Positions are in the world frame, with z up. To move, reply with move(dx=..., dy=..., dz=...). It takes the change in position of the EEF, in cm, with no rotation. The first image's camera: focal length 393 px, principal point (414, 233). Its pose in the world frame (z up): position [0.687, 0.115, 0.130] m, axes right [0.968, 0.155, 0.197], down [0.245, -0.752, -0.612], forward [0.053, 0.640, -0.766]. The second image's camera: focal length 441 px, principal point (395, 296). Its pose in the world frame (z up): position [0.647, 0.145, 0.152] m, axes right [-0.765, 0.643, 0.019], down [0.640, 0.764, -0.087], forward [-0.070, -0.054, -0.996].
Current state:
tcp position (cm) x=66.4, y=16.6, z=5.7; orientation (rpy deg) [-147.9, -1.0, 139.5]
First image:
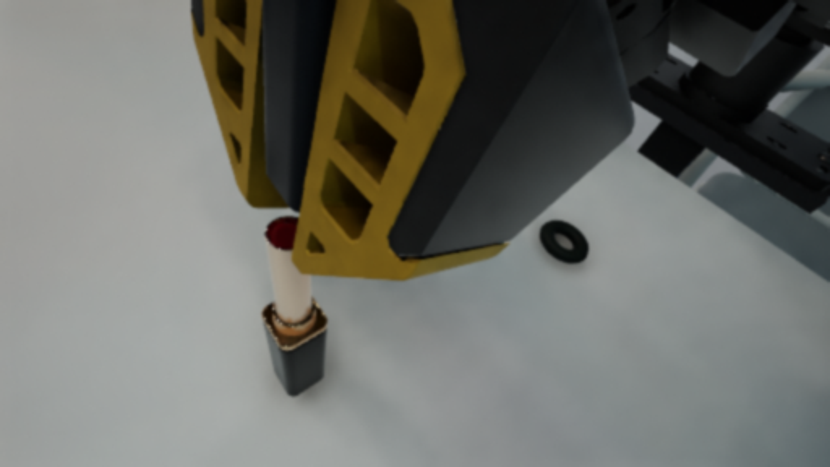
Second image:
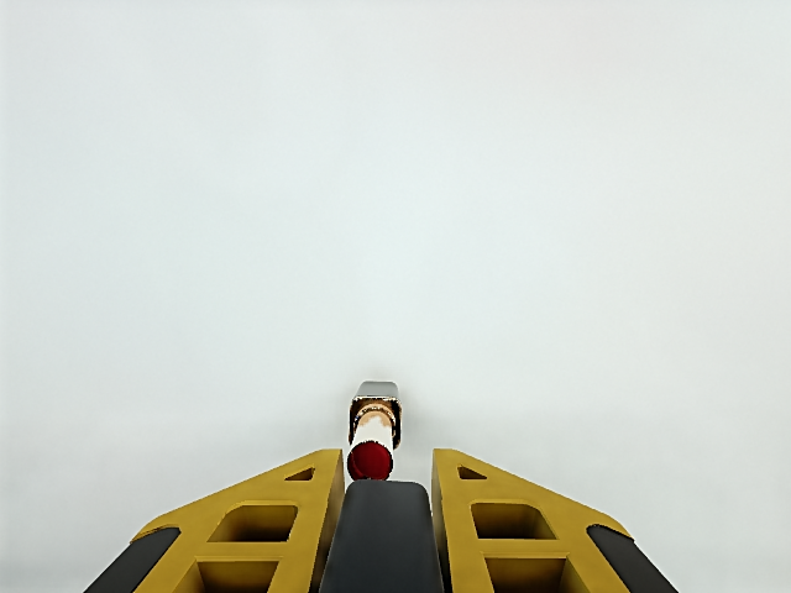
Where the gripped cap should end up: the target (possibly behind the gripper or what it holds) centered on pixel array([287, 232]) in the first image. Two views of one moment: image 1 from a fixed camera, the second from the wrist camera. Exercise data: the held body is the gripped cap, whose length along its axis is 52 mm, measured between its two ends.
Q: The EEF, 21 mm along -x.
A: move(dx=-2.1, dy=0.0, dz=0.0)
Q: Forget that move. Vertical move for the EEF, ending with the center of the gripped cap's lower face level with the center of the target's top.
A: move(dx=0.0, dy=0.0, dz=-0.9)
